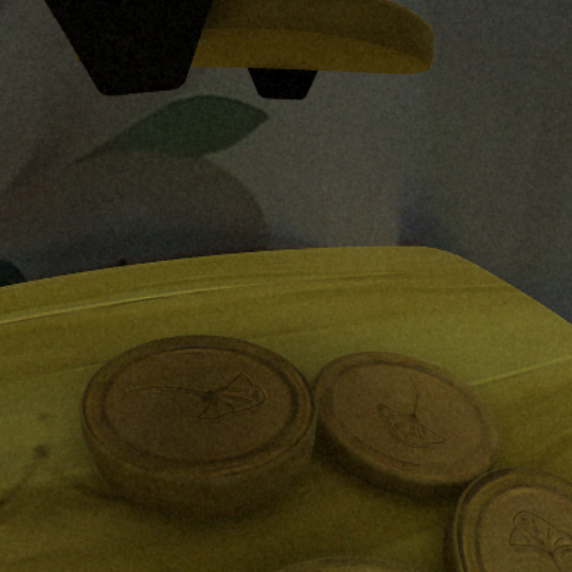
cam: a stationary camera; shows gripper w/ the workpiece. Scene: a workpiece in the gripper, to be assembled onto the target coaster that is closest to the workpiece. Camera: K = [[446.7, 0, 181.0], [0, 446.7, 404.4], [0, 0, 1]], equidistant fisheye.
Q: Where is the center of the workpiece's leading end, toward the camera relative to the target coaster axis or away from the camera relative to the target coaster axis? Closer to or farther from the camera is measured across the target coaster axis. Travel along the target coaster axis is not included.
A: toward
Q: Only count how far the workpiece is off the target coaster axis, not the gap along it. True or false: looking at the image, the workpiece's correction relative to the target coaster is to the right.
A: False
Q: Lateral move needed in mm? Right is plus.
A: -13.7 mm
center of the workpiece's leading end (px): (253, 54)
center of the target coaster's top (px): (198, 391)
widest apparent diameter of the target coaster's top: 239 px
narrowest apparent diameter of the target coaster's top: 147 px
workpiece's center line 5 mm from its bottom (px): (253, 35)
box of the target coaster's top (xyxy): [80, 333, 318, 480]
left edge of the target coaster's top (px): (81, 388)
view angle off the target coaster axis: 54 degrees
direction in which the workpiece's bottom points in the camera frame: [0.04, 0.78, 0.62]
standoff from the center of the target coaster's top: 100.6 mm
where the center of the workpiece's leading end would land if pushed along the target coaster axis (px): (240, 406)
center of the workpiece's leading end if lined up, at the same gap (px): (194, 57)
